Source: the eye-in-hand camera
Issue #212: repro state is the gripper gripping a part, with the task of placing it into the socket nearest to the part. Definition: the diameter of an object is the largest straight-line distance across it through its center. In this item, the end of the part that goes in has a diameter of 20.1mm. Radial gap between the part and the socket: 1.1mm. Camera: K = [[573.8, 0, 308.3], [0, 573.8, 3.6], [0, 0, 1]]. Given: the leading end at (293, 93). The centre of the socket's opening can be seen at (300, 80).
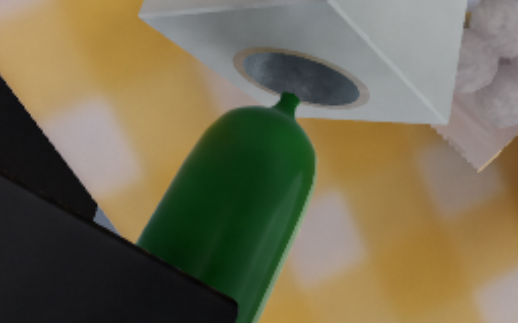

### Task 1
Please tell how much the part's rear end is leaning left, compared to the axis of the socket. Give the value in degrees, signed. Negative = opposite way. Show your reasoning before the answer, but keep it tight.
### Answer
Leading end at (293, 93)
30 mm back along its center line: (207, 261)
If it were straight, that would be at (240, 275)
The difference has a component of 35.6 px left
At about 6.6 px/mm, that's 35.6 / 6.6 = 5.4 mm
Its rear end leans asin(5.4 / 30) = 10° that way, so its leading end points right
Final answer: 10
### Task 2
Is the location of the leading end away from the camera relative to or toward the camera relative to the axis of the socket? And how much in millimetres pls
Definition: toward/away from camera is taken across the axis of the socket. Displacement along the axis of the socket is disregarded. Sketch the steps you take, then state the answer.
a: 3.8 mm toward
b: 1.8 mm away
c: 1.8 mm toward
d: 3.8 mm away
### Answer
Leading end at (293, 93), socket at (300, 80)
Gap along the axis ≈ 3.9 mm
Pushed straight in, it lands at (299, 72)
Its miss has a component of 7.4 px toward the camera
Scale that way ≈ 1.94 px/mm
Offset = 7.4 / 1.94 = 3.8 mm
Final answer: a
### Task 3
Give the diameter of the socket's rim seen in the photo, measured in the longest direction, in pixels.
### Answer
121 px
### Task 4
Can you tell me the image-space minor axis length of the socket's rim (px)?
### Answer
42 px
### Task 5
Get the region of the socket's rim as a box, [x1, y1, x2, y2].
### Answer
[242, 52, 359, 105]
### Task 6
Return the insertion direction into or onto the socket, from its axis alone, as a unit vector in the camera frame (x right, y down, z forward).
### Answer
[0.26, -0.85, 0.46]
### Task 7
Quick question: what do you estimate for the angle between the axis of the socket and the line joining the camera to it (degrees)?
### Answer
70°
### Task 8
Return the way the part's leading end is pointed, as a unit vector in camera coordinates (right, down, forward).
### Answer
[0.42, -0.78, 0.47]
